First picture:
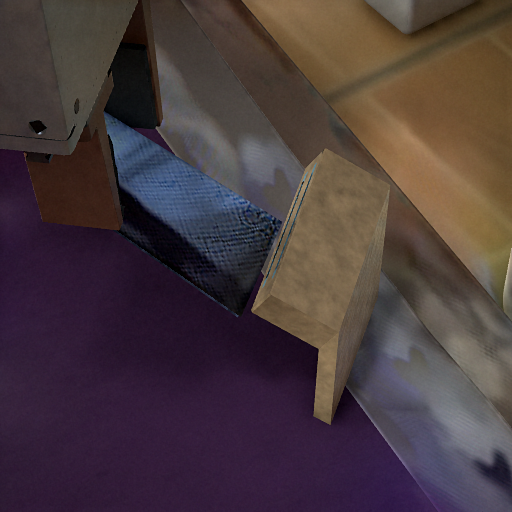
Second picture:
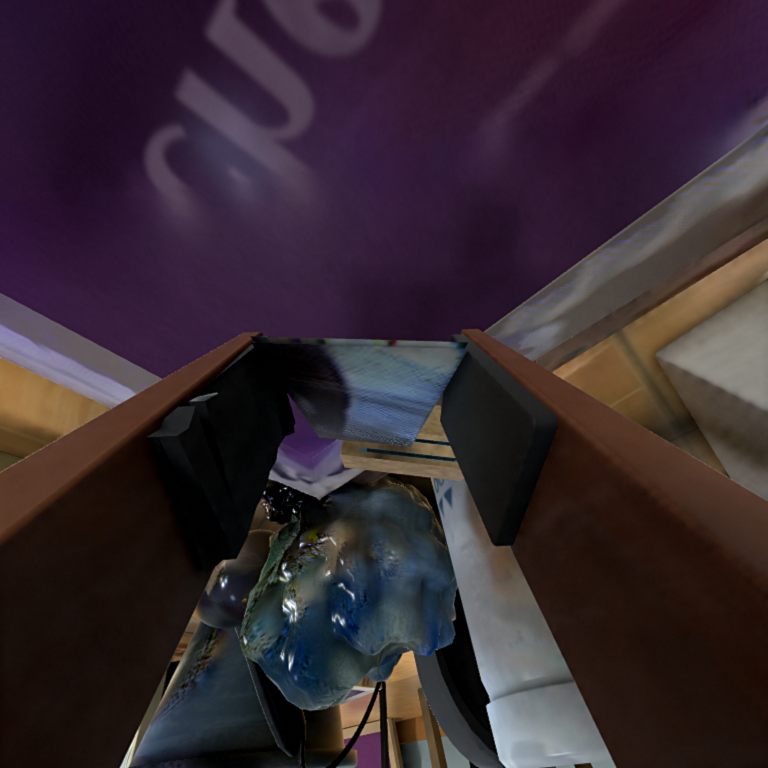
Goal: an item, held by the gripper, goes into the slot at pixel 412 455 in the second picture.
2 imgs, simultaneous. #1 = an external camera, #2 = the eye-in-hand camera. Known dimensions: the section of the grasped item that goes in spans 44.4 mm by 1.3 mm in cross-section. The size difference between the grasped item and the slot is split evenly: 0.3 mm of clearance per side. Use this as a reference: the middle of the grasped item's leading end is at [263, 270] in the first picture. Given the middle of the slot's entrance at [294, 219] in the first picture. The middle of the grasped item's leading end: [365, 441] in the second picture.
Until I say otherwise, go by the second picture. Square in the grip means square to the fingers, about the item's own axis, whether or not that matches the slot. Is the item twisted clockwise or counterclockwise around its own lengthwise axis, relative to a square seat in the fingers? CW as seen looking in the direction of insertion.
Clockwise

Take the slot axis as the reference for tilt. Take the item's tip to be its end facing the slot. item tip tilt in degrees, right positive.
-2

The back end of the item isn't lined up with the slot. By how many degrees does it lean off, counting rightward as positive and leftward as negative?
+2°

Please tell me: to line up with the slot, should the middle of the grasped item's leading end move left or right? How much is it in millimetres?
24 mm right

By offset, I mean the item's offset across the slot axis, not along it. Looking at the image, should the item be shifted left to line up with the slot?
No

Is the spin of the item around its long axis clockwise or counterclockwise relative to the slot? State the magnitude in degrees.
2° counterclockwise

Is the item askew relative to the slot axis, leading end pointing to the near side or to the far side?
Far side

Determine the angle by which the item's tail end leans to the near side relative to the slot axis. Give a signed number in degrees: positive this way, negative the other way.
5
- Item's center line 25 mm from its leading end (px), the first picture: [204, 231]
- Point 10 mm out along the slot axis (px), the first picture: [270, 205]
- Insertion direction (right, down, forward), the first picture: [0.86, 0.48, 0.20]
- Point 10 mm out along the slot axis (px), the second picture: [415, 449]
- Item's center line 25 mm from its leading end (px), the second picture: [365, 428]
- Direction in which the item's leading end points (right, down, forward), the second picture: [-0.05, 0.41, 0.91]
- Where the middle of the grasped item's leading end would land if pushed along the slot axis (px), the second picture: [365, 443]
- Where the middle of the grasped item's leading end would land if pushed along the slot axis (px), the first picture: [271, 274]

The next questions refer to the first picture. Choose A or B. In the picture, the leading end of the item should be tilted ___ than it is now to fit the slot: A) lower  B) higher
B

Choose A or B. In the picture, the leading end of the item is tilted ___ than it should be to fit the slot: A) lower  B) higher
A
